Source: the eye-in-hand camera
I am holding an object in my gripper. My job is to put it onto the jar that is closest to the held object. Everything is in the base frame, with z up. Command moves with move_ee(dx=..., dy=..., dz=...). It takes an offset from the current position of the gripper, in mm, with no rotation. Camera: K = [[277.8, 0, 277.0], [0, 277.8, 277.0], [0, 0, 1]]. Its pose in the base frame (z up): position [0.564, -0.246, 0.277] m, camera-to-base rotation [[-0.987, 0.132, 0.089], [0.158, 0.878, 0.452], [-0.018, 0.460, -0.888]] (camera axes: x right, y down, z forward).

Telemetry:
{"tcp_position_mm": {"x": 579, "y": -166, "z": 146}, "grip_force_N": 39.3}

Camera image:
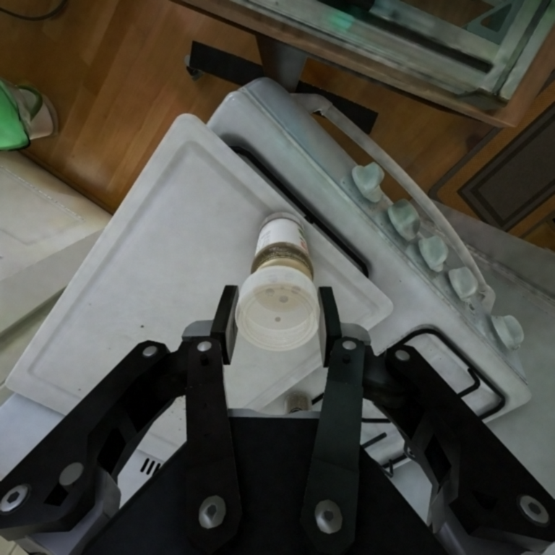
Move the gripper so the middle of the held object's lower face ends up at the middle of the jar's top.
move_ee(dx=-1, dy=5, dz=-23)
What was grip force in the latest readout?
39.3 N
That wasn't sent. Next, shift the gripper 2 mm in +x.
move_ee(dx=2, dy=0, dz=0)
